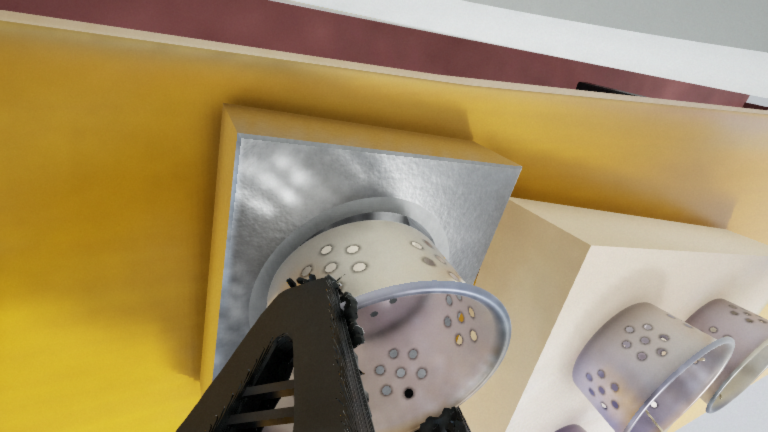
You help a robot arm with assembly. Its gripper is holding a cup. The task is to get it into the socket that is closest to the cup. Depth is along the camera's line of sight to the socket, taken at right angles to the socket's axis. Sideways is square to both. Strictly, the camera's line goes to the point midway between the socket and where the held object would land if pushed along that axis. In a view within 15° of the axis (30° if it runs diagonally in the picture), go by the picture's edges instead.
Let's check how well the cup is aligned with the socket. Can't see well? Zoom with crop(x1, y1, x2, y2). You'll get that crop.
crop(50, 52, 430, 432)
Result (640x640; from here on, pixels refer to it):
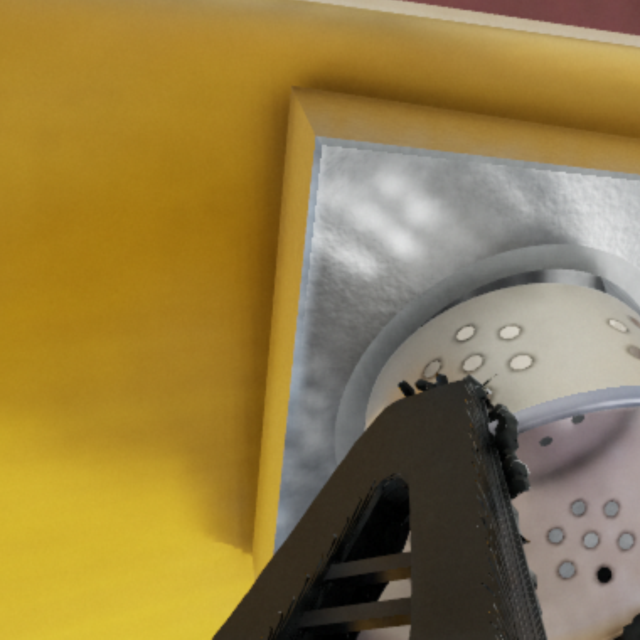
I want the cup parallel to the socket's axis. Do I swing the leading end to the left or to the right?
Left
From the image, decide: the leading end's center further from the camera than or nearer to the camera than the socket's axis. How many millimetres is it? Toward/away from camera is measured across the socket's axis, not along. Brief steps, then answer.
Leading end at [518, 395], socket at [522, 406]
Gap along the axis ≈ 5.2 mm
Pushed straight in, it lands at [508, 380]
Its miss has a component of 28.6 px nearer to the camera
Scale that way ≈ 3.29 px/mm
Offset = 28.6 / 3.29 = 8.7 mm
Answer: 8.7 mm nearer
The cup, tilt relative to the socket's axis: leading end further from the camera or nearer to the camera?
Nearer
